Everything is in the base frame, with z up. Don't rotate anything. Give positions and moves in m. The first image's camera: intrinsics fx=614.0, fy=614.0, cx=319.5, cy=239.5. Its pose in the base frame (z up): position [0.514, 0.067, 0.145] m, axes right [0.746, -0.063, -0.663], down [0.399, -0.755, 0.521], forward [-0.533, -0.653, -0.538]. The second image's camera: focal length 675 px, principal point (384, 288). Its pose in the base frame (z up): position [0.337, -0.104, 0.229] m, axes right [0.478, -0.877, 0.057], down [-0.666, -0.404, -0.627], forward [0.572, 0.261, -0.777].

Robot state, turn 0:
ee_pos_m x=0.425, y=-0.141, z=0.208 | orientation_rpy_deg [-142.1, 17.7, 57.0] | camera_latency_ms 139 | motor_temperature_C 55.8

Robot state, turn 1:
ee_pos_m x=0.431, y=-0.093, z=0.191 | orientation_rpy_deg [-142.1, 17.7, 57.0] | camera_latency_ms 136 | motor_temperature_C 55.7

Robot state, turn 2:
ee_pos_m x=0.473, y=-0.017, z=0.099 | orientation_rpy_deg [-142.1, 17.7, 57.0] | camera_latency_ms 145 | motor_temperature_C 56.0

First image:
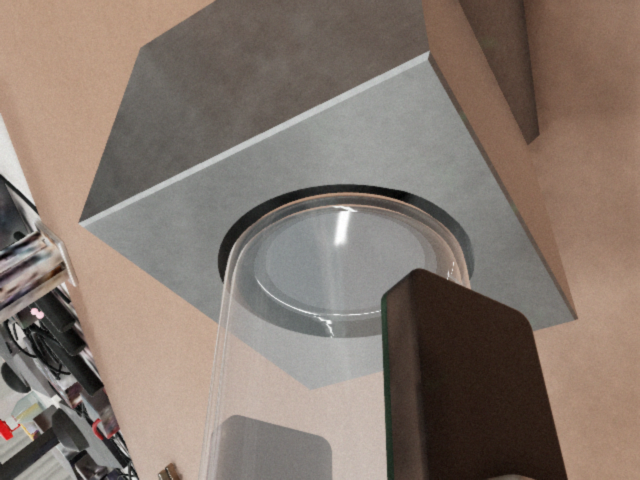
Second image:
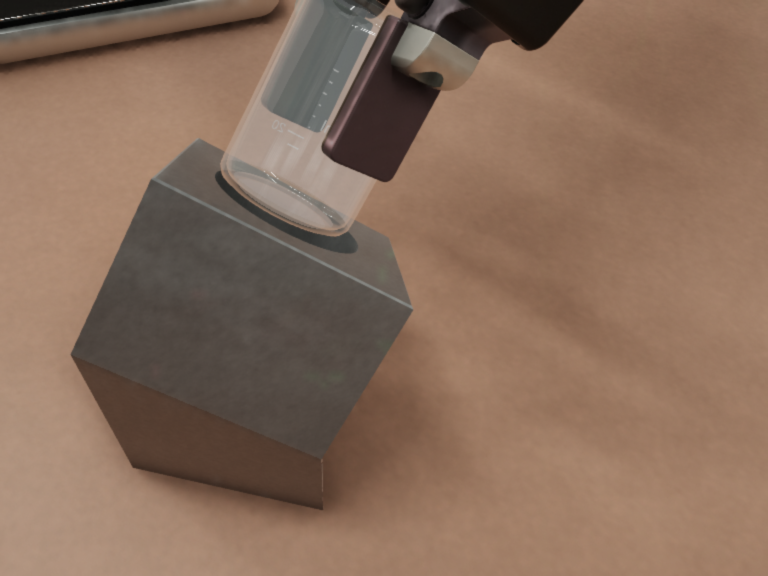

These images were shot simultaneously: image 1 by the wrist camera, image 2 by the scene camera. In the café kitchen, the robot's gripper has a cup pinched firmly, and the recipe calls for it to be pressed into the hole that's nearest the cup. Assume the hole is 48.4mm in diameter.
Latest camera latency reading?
145 ms
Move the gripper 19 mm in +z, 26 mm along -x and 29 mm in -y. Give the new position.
x=0.447, y=-0.046, z=0.118
